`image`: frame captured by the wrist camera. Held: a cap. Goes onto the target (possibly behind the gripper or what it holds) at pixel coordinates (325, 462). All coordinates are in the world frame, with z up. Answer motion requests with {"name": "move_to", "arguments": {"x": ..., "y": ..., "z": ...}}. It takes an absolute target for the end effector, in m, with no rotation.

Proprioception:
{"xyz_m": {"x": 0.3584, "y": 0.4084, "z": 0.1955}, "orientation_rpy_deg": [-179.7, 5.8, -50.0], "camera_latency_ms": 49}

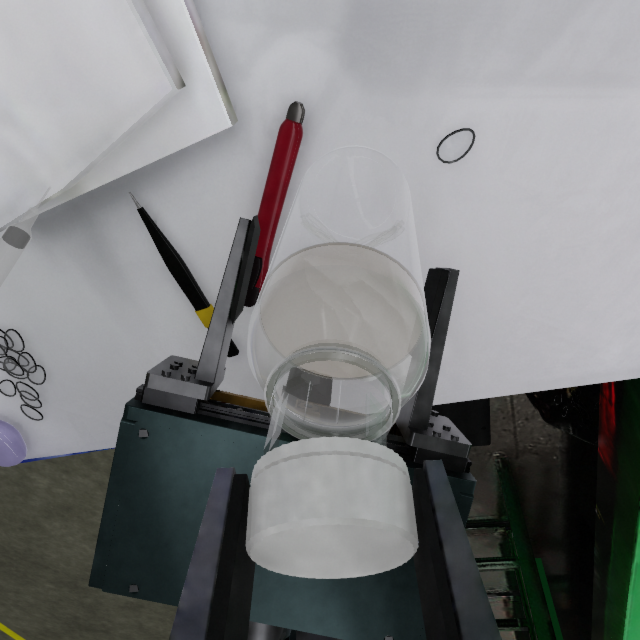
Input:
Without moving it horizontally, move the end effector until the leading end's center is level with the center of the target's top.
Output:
{"name": "move_to", "arguments": {"x": 0.3584, "y": 0.4084, "z": 0.1887}}
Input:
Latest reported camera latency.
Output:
49 ms
